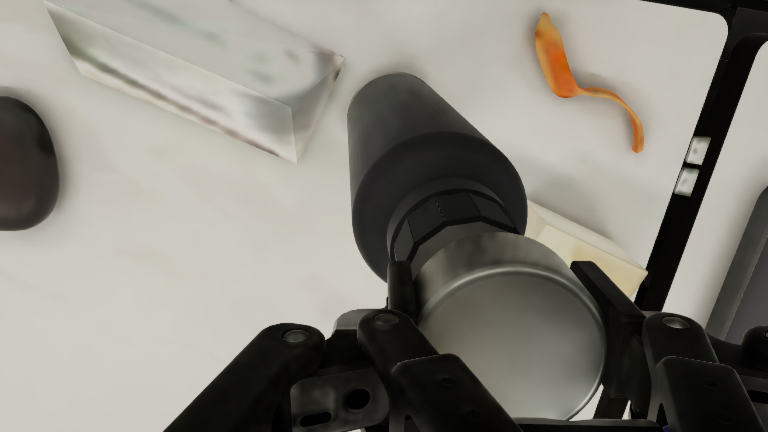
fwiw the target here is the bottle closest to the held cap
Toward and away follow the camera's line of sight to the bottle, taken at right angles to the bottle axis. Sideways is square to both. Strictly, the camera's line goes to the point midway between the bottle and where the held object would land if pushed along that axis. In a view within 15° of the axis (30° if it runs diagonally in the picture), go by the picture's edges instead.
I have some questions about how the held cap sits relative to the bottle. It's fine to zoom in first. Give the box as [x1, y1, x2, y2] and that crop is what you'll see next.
[360, 102, 690, 432]
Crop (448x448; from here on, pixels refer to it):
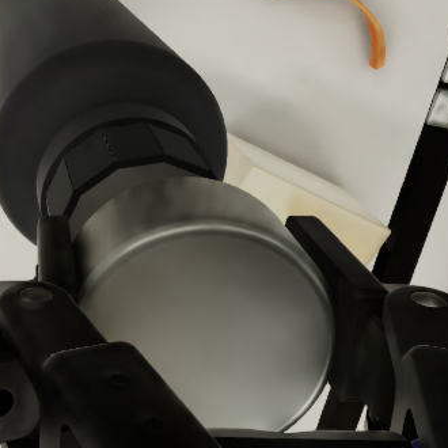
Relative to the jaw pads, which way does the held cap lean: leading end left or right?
Right
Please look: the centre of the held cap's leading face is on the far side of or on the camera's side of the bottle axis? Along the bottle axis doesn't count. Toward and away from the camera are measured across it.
Far side
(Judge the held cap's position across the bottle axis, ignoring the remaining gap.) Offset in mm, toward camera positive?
-3 mm
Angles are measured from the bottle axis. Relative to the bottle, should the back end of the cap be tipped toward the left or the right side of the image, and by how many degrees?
Toward the right side, 4 degrees
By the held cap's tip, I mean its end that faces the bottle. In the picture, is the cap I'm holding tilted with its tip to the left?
No
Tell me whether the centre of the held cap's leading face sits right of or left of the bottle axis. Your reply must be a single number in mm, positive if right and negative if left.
2
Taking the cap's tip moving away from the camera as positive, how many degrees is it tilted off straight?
6°
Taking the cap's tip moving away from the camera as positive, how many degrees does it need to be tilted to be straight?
-6°
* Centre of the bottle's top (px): [147, 242]
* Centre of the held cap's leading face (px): [179, 288]
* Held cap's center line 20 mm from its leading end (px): [197, 338]
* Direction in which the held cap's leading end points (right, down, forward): [0.03, -0.29, 0.96]
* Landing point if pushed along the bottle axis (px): [159, 247]
